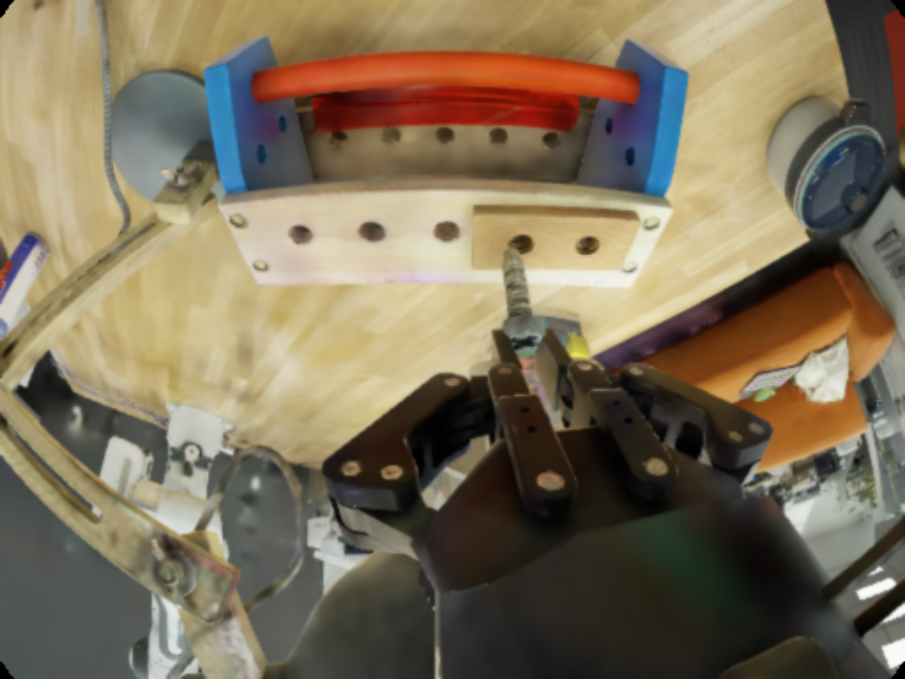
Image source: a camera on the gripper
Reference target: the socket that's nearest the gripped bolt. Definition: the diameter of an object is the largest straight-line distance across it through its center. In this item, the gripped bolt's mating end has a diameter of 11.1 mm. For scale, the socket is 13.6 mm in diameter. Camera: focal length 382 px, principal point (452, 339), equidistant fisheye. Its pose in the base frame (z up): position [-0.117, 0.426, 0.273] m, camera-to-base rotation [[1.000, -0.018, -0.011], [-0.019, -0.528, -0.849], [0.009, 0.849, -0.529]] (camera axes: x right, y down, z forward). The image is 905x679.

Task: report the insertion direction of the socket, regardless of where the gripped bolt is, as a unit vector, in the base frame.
[0.00, 0.00, -1.00]
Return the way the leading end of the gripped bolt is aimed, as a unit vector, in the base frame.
[-0.02, 0.09, -1.00]
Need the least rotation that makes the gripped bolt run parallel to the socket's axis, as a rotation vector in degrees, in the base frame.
[-5, -1, 0]
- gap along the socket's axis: 5.6 mm
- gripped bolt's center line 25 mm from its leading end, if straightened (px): (516, 291)
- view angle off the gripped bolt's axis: 51°
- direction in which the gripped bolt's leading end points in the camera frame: [-0.03, -0.89, 0.45]
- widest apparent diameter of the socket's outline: 26 px
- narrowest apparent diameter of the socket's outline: 18 px
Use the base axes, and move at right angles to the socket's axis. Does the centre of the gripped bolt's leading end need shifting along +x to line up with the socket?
yes
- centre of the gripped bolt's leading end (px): (511, 253)
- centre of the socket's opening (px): (521, 245)
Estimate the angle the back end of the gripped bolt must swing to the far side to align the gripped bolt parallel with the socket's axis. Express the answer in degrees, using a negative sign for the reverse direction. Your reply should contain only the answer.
-5
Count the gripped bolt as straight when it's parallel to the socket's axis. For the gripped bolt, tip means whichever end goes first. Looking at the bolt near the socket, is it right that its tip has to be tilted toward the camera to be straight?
No
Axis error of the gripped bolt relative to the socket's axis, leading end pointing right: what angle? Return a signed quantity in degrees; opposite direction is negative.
0
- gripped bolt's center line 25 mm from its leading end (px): (517, 293)
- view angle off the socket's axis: 45°
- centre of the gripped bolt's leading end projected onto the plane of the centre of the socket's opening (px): (509, 245)
